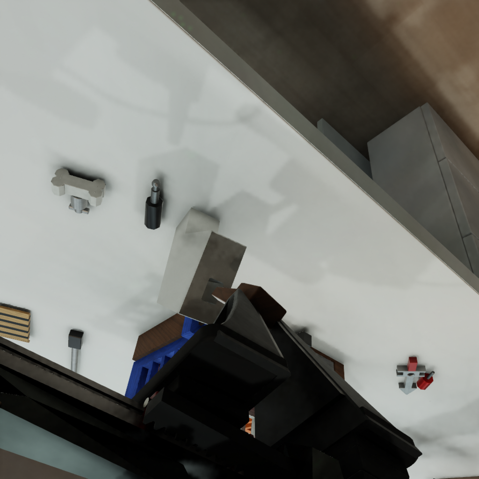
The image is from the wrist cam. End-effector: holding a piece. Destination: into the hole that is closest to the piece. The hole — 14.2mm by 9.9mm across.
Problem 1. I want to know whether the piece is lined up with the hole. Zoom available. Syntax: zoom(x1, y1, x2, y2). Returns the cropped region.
zoom(150, 240, 250, 340)
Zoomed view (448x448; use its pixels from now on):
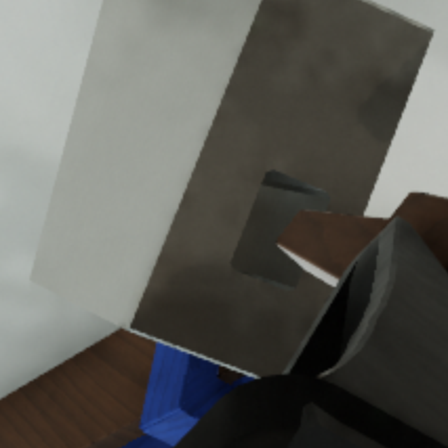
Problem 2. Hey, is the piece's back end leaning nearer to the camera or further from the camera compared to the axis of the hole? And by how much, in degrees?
further, 1°
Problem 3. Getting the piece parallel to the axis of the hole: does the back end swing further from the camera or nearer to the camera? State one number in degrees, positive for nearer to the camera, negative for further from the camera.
+1
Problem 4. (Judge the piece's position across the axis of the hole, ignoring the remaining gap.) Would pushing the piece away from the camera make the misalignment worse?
No
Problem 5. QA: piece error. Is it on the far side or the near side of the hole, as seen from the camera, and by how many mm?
Near side, 3.5 mm
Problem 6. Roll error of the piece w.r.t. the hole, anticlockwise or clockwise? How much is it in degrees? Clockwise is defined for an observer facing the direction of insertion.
clockwise, 18°
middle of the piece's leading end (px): (304, 239)
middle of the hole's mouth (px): (280, 230)
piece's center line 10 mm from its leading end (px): (333, 248)
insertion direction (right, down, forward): [-0.39, 0.02, 0.92]
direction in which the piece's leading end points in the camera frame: [-0.39, 0.00, 0.92]
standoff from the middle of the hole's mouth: 18.4 mm
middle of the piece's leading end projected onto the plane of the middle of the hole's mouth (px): (256, 226)
